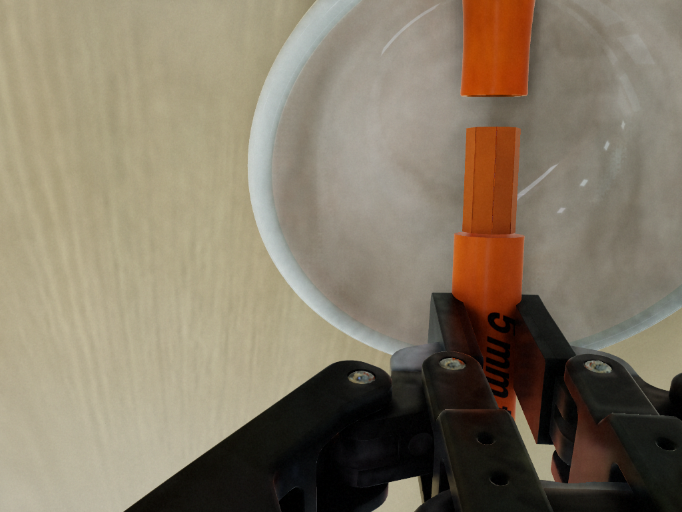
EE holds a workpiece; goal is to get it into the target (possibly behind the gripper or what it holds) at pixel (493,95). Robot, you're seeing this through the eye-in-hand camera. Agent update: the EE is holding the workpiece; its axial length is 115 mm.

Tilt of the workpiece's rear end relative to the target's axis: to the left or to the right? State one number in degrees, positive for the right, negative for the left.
0

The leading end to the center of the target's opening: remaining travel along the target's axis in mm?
8 mm

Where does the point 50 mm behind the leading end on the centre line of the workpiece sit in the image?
(484, 321)

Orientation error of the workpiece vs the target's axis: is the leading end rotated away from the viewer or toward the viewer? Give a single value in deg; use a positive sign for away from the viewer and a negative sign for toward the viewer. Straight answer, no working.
5

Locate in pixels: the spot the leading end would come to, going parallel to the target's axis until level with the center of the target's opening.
(495, 94)

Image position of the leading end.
(493, 128)

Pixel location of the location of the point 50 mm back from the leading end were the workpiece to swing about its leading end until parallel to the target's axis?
(483, 316)

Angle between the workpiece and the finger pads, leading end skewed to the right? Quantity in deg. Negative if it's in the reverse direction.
0

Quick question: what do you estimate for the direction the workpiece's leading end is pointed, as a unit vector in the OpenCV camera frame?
[0.02, -0.99, -0.13]
